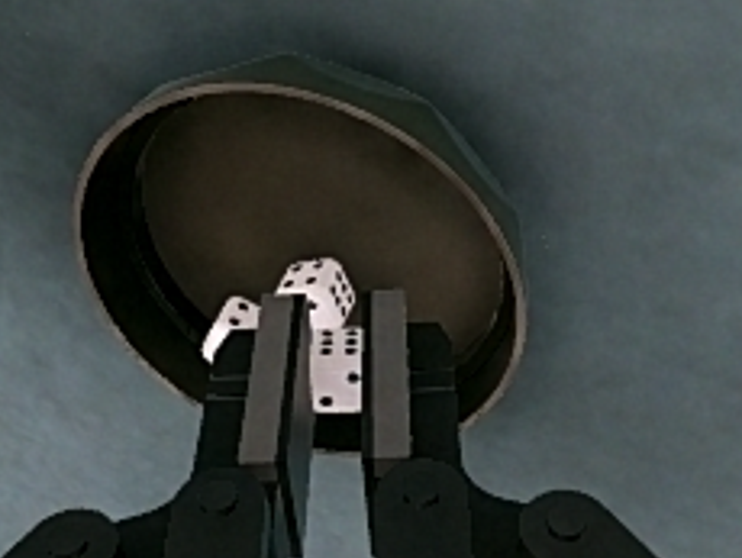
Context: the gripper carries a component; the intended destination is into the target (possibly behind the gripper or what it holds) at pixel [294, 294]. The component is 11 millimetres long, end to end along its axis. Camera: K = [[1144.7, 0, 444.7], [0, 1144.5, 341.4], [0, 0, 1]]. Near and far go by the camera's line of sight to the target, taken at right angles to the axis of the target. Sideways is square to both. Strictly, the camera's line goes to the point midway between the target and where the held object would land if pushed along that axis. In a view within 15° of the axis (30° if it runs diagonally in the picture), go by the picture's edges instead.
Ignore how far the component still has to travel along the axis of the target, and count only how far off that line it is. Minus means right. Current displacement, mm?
-11.6 mm
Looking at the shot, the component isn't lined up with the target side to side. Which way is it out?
Right
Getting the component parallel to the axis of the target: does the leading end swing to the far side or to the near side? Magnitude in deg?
13° to the near side
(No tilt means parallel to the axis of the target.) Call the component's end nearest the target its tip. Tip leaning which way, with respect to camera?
Away from the camera.
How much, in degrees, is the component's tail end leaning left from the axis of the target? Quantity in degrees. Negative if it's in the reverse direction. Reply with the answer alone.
-11
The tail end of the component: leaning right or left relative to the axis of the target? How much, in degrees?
11° right
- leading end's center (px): (342, 350)
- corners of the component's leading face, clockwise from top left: (308, 324), (372, 323), (375, 375), (312, 376)
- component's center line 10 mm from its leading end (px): (340, 386)
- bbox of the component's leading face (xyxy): [308, 323, 375, 376]
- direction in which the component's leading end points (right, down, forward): [-0.04, -0.57, 0.82]
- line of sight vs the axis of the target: 44°
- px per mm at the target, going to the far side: 4.1
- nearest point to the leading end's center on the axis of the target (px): (274, 331)
